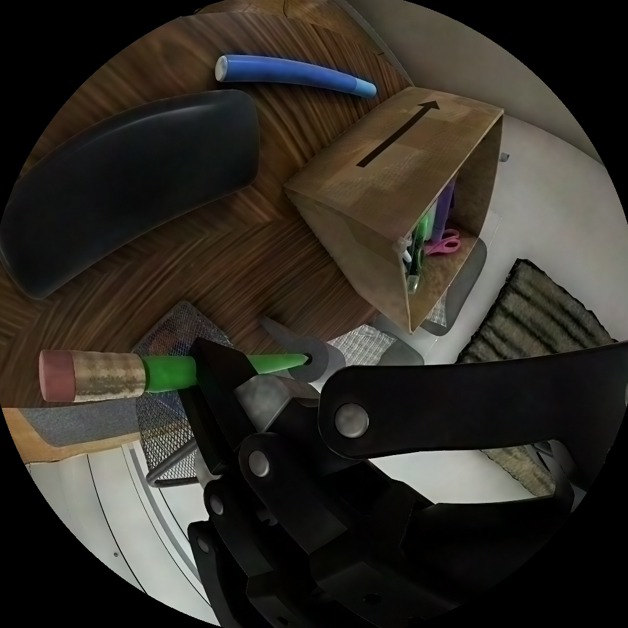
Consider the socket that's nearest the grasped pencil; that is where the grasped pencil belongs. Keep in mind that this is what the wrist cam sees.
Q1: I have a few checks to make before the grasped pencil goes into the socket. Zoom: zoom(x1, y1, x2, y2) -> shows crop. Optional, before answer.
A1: zoom(250, 300, 350, 400)
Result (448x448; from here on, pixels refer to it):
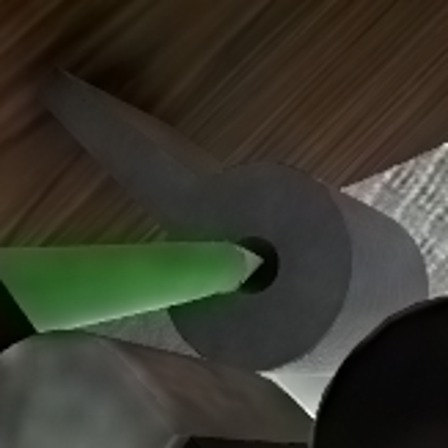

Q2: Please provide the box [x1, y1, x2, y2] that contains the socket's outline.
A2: [225, 236, 279, 294]

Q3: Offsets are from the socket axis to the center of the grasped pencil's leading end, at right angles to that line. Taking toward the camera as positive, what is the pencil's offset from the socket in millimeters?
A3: 2.5 mm

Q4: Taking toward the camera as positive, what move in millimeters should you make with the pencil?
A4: -2.5 mm

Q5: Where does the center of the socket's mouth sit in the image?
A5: [252, 264]

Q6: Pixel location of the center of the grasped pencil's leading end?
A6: [259, 260]

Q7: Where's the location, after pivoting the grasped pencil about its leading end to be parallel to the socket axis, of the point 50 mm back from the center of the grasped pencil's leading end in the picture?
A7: [119, 217]

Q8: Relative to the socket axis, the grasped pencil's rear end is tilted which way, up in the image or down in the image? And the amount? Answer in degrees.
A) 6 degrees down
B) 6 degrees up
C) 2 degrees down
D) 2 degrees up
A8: A

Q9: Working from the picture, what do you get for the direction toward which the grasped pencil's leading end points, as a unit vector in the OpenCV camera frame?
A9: [0.23, 0.15, 0.96]

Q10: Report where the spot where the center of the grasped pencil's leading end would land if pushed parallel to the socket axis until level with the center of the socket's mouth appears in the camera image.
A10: [265, 262]

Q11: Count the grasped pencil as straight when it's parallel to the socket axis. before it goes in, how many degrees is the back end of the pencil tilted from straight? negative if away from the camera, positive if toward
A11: +12°

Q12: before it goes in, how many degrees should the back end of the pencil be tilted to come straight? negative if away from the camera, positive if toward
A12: -12°

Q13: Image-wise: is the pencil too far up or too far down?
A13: Too far up

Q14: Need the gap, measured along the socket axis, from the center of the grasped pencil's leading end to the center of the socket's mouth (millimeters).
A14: 2.6 mm

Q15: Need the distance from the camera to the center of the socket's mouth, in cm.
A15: 19.8 cm
